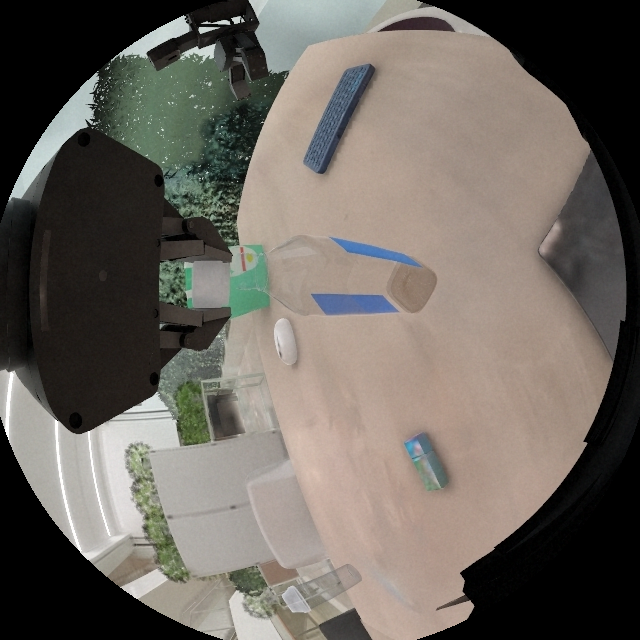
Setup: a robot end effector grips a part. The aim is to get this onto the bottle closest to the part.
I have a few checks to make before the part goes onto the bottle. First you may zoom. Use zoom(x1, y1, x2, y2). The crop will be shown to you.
zoom(170, 220, 290, 340)
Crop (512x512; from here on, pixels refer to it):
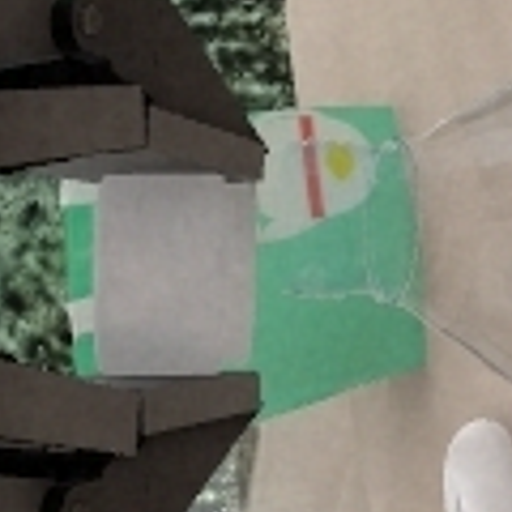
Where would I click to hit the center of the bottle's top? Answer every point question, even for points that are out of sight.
(298,218)
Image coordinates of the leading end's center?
(246,273)
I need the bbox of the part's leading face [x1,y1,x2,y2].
[238, 183, 256, 364]
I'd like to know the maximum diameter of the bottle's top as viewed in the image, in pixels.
160
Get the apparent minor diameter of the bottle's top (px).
33
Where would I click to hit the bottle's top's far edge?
(282,220)
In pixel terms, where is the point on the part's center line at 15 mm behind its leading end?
(155,274)
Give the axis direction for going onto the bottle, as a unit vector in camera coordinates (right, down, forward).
[0.85, -0.04, 0.53]
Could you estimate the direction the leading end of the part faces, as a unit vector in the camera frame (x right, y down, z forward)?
[0.88, -0.03, 0.48]
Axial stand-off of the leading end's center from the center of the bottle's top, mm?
9 mm
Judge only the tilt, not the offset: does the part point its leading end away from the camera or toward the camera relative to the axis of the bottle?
Toward
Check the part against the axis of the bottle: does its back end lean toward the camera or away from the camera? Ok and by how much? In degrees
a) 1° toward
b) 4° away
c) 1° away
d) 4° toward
b
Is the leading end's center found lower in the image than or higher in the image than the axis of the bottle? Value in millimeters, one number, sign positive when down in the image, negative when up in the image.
9
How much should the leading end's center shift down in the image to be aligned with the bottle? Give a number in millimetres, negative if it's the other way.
-9
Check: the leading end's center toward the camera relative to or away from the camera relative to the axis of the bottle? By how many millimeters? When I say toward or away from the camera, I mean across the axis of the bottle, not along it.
Unclear from this view: probably between 10 mm toward and 5 mm away. I'd look again from closer, or from another side.
